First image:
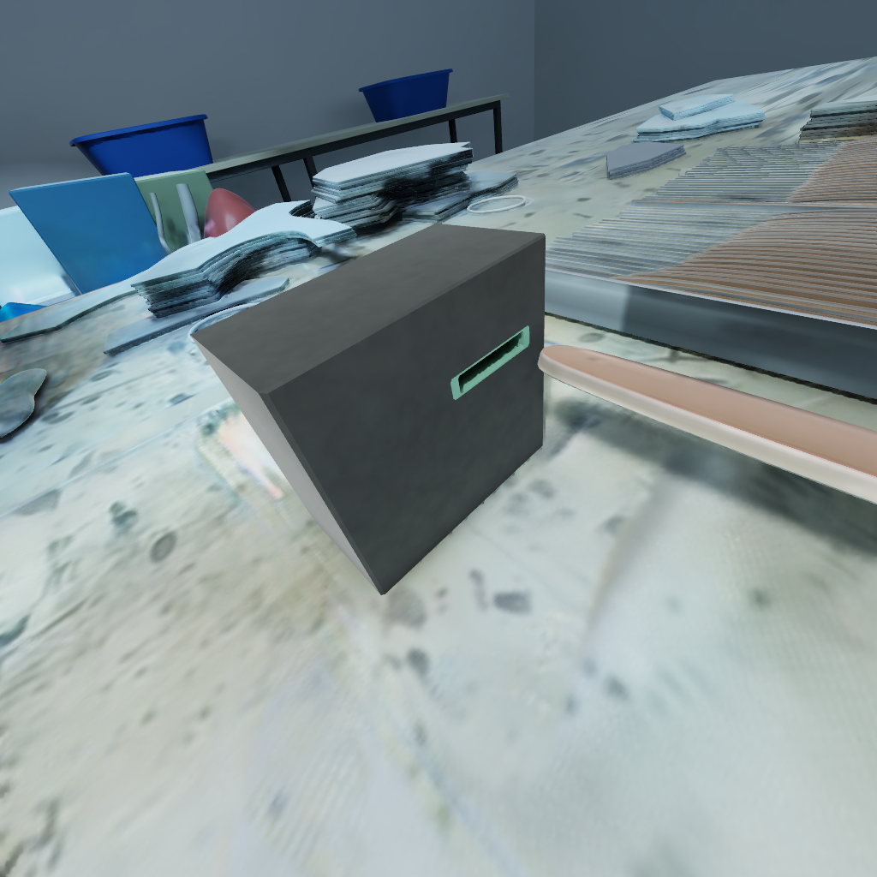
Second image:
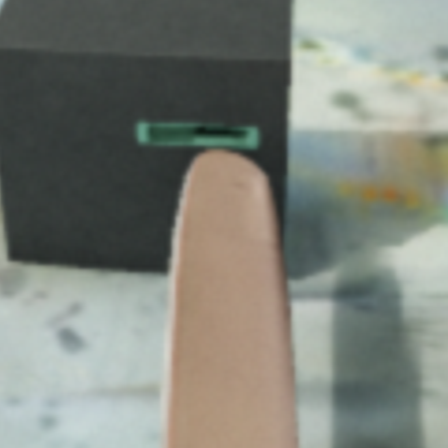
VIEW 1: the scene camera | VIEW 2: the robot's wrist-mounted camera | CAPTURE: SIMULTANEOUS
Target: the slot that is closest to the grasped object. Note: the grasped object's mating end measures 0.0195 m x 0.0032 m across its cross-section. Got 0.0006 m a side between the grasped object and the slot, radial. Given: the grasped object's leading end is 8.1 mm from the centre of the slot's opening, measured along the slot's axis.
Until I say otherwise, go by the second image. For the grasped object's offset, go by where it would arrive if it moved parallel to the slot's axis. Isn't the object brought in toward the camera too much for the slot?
Yes
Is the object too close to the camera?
Yes.
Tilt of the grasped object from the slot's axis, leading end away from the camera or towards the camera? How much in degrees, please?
towards, 4°
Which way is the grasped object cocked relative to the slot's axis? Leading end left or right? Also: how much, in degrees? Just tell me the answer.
left, 5°
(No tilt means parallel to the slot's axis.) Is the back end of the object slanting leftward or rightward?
It slants rightward.
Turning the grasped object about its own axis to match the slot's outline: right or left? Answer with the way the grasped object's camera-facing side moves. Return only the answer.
left
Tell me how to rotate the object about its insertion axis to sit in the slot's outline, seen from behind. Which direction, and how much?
Counterclockwise, 21 degrees
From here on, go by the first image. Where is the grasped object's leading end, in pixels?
x=545, y=354
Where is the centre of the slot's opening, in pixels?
x=493, y=361
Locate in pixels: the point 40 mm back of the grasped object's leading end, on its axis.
x=785, y=433
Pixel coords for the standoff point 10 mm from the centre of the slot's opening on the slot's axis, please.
x=532, y=375
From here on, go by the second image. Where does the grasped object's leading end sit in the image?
x=228, y=158
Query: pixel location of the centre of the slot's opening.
x=197, y=135
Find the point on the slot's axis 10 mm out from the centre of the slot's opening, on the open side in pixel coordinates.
x=192, y=164
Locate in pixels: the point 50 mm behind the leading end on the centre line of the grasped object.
x=231, y=355
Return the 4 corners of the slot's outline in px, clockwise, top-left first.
x=146, y=124, x=248, y=129, x=248, y=146, x=147, y=141
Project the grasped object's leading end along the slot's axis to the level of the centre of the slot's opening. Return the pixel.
x=231, y=135
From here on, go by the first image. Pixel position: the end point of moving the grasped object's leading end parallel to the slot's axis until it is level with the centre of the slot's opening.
x=514, y=344
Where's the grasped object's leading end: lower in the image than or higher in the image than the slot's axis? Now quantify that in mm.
higher, 5 mm
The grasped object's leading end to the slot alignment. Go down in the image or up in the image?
down
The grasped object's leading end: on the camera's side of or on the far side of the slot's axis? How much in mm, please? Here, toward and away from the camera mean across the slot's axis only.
far side, 5 mm
